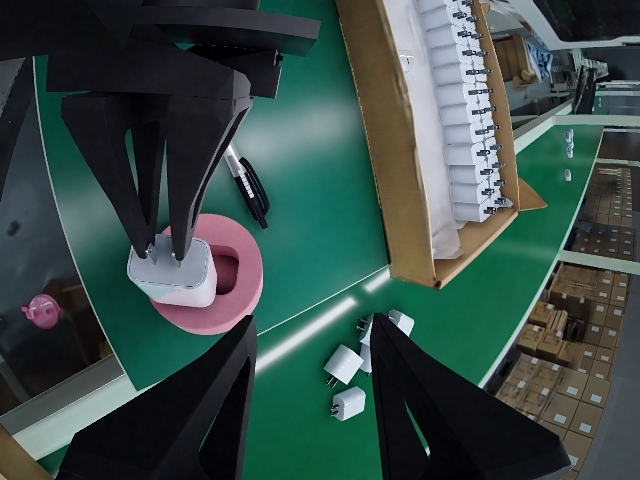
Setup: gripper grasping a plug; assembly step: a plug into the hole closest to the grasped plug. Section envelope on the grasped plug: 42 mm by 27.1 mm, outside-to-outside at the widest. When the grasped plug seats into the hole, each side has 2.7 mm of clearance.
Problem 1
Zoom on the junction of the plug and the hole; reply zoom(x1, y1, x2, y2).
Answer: zoom(90, 190, 260, 360)
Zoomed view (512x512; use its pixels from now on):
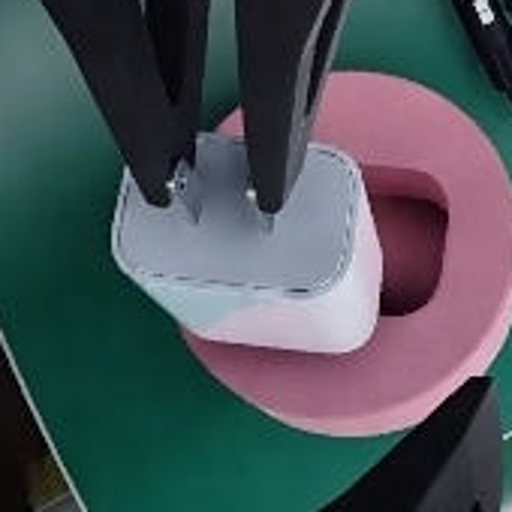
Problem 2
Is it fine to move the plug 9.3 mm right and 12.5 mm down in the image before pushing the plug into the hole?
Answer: Not yet. That move goes the wrong way. Swing the plug's rear end 4° left, pivoting on its leading end. Move the plug 9.3 mm right and 12.5 mm up in the image. Then guide it straight in.
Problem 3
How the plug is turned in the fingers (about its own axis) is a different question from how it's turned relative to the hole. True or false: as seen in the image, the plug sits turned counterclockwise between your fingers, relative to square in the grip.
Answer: True
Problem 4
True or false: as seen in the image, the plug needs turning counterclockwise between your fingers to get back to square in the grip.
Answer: False
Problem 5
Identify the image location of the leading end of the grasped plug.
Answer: (279, 282)
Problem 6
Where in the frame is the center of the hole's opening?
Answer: (334, 233)
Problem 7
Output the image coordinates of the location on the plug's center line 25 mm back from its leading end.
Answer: (254, 244)
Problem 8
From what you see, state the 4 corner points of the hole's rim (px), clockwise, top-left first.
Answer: (244, 152), (455, 172), (436, 321), (214, 295)
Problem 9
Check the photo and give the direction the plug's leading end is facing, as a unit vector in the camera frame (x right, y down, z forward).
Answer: [-0.21, 0.39, 0.89]
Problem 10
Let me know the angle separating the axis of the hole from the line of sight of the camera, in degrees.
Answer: 23
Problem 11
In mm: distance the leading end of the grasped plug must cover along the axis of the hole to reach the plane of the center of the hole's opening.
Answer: 3.5 mm
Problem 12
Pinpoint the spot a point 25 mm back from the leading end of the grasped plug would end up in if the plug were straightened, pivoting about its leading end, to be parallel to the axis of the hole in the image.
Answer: (245, 240)
